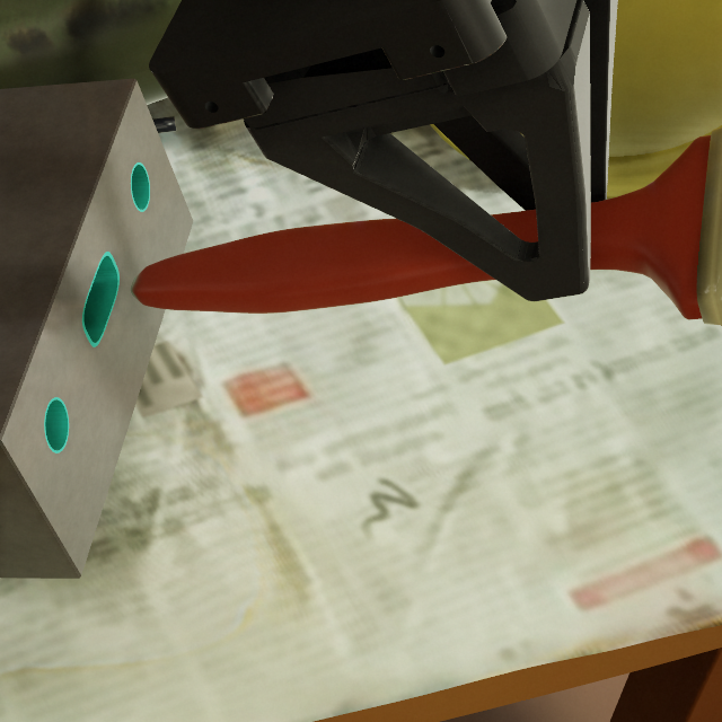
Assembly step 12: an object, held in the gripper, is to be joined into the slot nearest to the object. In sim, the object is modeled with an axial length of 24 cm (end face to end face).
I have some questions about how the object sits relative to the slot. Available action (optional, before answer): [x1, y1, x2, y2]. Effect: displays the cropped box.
[0, 80, 420, 500]
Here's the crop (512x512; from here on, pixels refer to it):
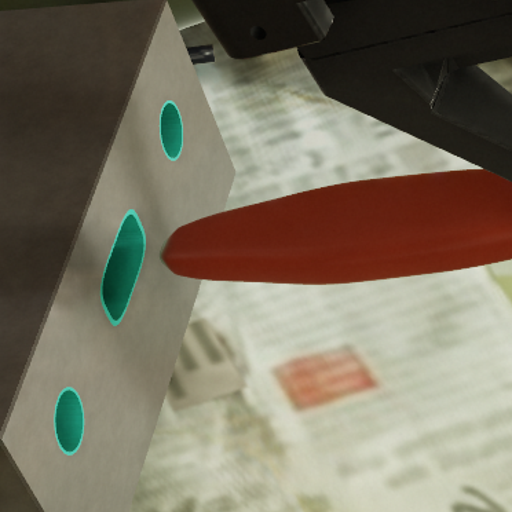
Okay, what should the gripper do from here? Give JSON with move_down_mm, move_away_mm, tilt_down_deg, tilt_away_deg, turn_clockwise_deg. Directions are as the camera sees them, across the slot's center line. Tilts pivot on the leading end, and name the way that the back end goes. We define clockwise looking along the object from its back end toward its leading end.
{"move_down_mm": 2.5, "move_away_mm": -2.5, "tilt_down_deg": 3, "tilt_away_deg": 7, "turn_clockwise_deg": 0}
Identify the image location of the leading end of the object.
(164, 252)
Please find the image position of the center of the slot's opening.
(123, 266)
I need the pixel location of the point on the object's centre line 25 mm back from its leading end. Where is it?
(276, 239)
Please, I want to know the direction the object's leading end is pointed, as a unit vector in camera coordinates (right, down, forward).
[-0.92, 0.08, 0.38]
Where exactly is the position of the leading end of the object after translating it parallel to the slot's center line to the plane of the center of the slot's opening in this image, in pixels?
(128, 253)
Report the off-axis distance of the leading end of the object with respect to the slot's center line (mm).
3.6
